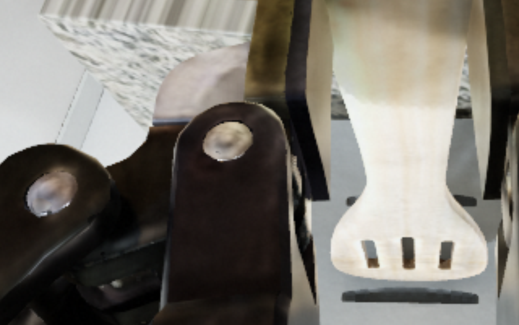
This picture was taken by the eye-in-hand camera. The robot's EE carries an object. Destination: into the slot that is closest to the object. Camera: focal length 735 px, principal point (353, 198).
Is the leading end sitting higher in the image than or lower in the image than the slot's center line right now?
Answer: higher
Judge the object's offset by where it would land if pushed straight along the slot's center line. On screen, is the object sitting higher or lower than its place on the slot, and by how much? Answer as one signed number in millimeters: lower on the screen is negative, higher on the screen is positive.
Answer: +7.5 mm
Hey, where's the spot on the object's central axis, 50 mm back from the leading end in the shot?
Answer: (408, 250)
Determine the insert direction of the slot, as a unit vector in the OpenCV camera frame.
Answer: [0.10, 0.37, 0.92]
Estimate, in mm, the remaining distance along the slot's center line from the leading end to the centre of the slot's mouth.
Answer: Unclear when looking along the axis: roughly 0 to 12 mm. A side view would settle it.
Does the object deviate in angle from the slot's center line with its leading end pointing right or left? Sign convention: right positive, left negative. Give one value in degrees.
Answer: -1
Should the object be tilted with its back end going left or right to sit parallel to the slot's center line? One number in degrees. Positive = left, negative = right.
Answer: 1
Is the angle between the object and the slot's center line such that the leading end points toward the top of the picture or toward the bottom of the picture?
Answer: up
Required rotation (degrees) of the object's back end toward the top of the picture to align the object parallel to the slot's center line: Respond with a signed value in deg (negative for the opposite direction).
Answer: 5
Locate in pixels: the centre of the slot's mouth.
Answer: (409, 295)
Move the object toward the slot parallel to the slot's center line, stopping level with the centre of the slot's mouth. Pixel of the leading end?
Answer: (409, 277)
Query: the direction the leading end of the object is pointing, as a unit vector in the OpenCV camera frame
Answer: [0.08, 0.29, 0.95]
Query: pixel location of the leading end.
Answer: (409, 276)
